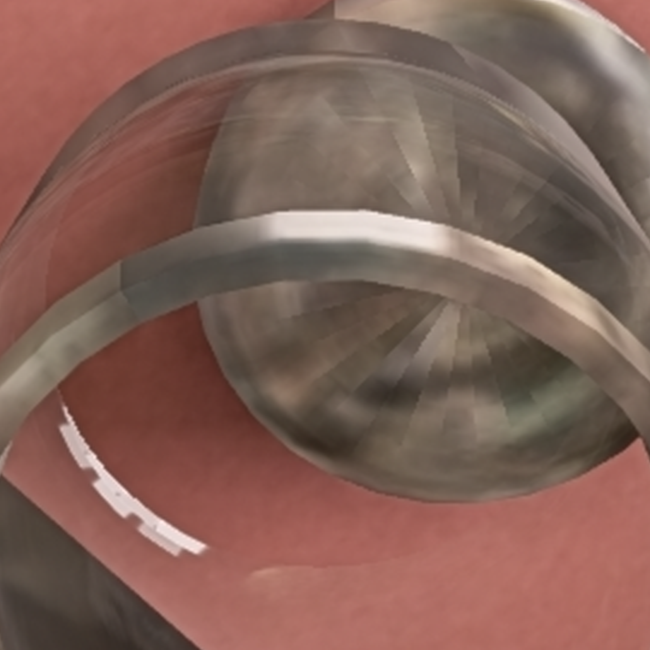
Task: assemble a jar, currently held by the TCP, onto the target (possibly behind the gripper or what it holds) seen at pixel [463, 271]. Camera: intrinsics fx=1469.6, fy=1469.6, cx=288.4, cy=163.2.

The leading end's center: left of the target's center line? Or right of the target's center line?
left

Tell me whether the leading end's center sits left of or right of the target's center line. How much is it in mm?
left, 18 mm

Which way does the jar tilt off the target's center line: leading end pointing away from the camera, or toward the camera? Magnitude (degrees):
toward, 1.4°

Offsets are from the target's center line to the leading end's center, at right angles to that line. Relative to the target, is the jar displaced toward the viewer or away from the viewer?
Away from the viewer

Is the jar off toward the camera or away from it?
away
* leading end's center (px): [323, 321]
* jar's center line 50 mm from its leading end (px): [325, 536]
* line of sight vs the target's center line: 19.9°
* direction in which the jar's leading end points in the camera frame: [0.02, -0.28, 0.96]
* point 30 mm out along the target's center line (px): [489, 365]
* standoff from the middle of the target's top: 7 mm
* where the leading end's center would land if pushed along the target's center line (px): [323, 300]
